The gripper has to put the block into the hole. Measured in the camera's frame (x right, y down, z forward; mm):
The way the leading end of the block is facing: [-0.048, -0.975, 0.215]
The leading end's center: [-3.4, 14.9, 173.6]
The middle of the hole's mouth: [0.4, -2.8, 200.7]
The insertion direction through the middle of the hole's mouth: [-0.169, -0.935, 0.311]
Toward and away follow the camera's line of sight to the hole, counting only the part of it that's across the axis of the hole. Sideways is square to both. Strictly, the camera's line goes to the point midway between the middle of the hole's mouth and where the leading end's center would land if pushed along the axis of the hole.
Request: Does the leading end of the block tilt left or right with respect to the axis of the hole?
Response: Right

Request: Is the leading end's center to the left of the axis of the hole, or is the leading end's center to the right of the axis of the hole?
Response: Left

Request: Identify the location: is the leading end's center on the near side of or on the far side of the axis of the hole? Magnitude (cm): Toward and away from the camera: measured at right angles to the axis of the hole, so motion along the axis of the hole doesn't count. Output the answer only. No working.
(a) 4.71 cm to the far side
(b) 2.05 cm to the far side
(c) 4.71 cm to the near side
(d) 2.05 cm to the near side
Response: d

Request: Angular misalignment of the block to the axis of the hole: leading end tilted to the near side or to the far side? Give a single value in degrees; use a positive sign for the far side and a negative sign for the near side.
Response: -6
